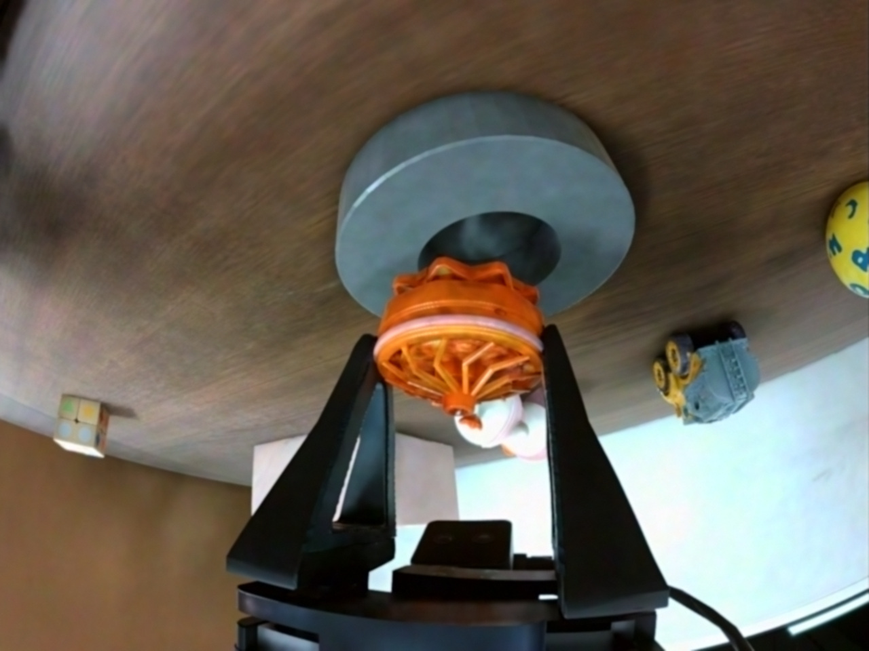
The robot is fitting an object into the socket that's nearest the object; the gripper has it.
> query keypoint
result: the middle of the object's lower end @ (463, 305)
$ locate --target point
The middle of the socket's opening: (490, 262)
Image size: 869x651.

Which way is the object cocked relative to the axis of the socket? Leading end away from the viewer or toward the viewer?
Away

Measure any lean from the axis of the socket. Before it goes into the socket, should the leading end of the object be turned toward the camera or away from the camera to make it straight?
toward

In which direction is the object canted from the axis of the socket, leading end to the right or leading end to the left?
Right

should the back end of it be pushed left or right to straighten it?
right

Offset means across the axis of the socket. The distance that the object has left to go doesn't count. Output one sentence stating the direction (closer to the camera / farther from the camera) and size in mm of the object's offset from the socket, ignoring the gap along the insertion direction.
The object is 6 mm closer to the camera.

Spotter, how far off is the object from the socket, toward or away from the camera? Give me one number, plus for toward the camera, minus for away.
+6 mm

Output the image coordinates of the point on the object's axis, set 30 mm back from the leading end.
(459, 391)

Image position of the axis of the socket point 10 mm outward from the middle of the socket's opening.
(495, 285)

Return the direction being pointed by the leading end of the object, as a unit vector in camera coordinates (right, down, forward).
[0.07, -0.85, 0.51]

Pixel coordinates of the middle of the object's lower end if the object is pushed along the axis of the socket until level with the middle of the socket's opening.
(456, 257)

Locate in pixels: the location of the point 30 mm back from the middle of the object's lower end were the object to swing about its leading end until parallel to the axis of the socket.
(475, 392)
